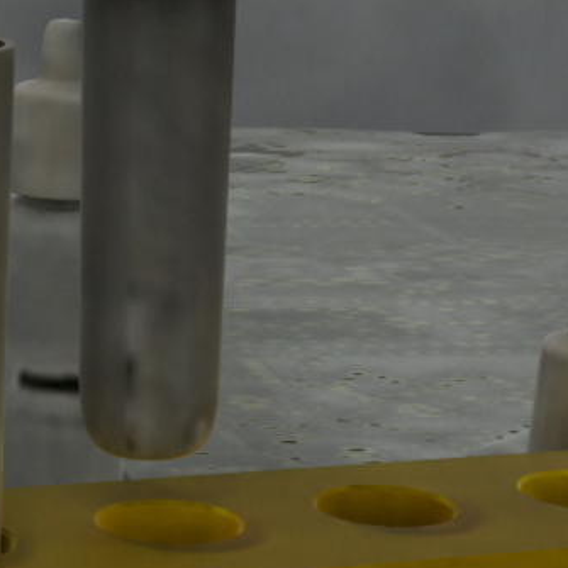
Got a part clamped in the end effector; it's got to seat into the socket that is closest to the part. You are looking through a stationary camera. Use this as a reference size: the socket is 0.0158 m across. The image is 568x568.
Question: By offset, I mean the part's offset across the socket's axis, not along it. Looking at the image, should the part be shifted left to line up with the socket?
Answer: No
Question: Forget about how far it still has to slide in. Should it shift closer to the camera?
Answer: Yes
